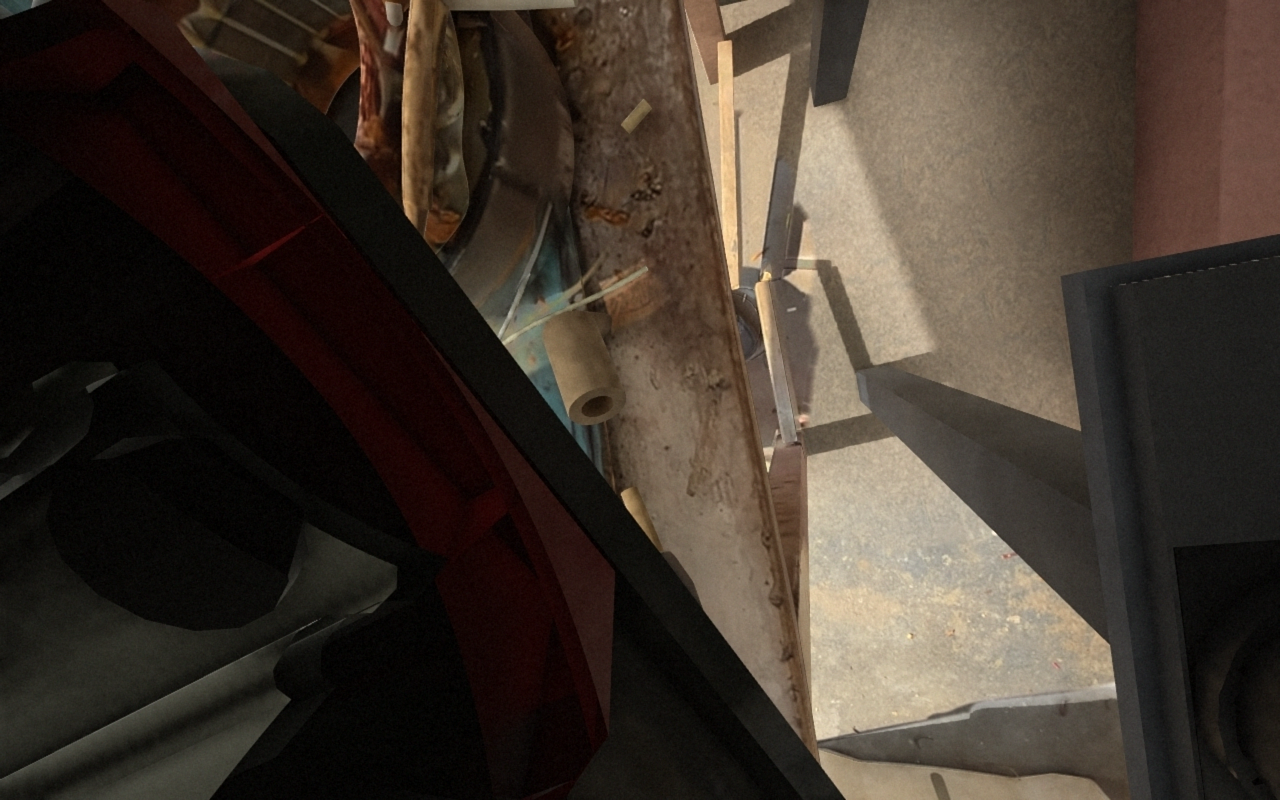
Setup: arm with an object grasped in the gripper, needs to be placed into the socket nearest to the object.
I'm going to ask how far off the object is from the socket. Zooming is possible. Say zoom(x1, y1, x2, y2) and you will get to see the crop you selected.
zoom(530, 360, 770, 600)
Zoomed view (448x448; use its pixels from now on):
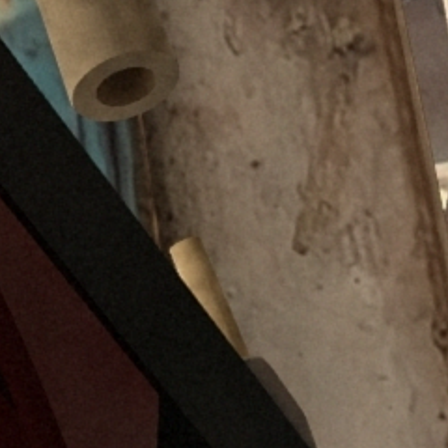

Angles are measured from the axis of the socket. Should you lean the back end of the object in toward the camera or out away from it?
toward

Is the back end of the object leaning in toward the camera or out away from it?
away

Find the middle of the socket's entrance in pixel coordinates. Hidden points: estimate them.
(126, 87)

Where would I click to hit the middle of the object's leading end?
(185, 244)

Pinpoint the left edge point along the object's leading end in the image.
(169, 251)

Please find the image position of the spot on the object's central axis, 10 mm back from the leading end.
(213, 312)

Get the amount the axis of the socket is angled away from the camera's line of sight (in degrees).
56

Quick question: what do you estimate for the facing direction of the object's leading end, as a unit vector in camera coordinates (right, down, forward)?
[-0.37, -0.82, 0.43]

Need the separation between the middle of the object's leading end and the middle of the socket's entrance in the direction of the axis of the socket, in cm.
2.7

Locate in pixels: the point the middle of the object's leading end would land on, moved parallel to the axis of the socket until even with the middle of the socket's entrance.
(126, 87)

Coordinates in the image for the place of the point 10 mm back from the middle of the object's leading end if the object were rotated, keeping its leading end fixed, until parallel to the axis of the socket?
(210, 310)

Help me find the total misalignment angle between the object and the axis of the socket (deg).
8
